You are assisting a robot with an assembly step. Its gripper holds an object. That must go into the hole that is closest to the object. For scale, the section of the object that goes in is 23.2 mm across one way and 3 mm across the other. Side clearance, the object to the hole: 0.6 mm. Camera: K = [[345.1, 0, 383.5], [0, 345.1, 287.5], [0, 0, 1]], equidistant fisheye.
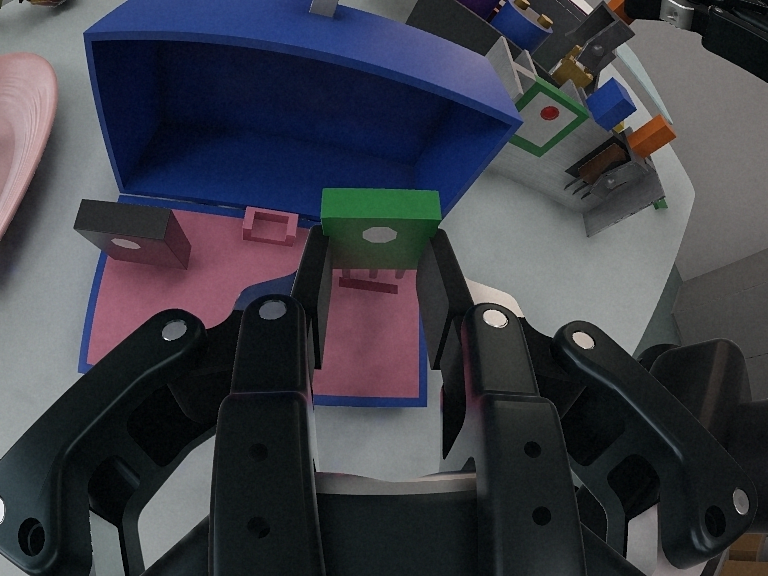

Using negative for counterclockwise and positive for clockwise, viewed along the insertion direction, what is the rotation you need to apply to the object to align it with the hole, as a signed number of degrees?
+2°

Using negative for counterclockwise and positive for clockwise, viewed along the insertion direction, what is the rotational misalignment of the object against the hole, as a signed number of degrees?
-2°

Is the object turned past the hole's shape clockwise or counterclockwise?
counterclockwise

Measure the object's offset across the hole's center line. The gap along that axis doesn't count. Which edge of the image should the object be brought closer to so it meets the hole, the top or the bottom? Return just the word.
bottom

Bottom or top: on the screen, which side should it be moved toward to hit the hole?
bottom

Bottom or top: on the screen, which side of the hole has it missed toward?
top

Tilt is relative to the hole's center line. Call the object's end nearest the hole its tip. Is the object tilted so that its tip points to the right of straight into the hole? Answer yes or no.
yes

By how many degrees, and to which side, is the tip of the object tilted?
17° to the right

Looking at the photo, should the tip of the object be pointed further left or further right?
It should be pointed further left.

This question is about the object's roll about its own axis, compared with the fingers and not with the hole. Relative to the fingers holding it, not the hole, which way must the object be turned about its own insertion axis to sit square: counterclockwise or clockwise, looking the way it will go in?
Clockwise
